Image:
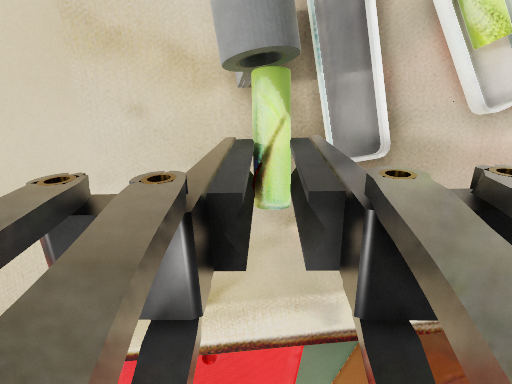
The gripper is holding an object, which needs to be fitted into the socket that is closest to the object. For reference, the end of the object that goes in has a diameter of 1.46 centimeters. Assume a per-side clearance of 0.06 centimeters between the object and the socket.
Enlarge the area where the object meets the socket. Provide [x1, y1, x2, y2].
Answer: [220, 40, 400, 220]
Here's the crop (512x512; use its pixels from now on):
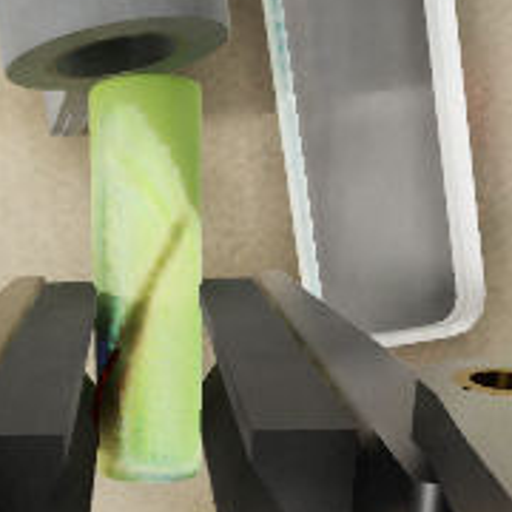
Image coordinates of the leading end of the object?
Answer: (145, 86)
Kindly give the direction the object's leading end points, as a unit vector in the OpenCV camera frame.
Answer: [-0.02, -0.99, -0.15]
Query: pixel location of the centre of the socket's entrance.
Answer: (116, 57)
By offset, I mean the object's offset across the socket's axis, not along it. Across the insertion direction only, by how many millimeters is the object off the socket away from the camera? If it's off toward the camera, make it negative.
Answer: +4.8 mm
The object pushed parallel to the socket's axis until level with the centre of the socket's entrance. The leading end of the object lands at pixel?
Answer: (141, 62)
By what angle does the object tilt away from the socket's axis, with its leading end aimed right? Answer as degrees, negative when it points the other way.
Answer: 8
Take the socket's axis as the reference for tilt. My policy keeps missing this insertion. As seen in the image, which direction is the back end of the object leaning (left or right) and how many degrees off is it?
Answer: Left, 8 degrees
